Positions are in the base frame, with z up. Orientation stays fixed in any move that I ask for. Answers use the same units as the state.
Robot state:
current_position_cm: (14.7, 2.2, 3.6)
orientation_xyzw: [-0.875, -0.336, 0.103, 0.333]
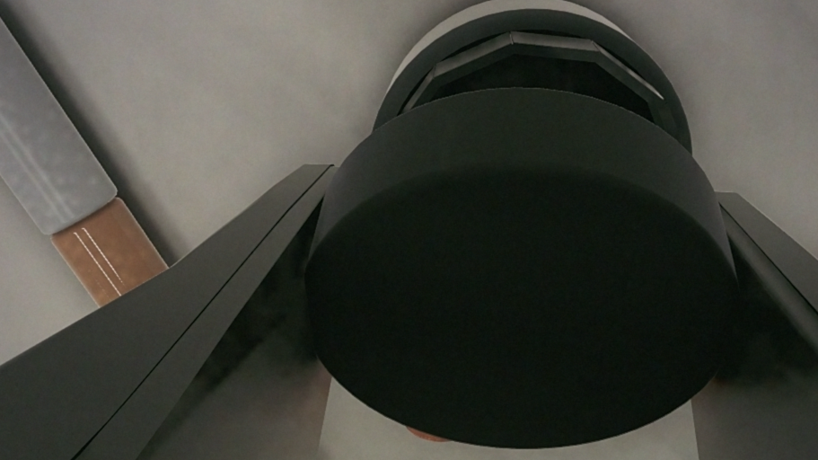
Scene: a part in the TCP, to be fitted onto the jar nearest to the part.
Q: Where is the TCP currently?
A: (14.7, 2.2, 3.6)

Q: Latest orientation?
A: [-0.875, -0.336, 0.103, 0.333]

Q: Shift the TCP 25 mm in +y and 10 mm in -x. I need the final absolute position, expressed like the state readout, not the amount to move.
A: (13.7, 4.7, 3.6)
